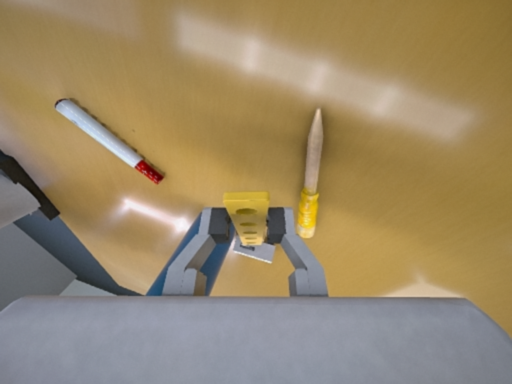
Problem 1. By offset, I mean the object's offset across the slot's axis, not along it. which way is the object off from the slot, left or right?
right
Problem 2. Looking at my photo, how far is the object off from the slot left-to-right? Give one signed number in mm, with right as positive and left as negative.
+9.1 mm
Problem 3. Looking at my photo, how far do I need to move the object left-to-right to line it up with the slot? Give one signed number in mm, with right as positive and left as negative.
-9.1 mm
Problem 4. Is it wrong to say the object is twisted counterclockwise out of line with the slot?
No
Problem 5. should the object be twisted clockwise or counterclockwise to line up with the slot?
clockwise
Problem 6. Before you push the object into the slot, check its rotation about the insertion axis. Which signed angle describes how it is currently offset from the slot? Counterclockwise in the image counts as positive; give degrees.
+16°
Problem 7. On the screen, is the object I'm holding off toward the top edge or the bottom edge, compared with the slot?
bottom
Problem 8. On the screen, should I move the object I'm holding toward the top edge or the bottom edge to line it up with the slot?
top
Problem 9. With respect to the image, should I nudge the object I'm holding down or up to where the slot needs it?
up
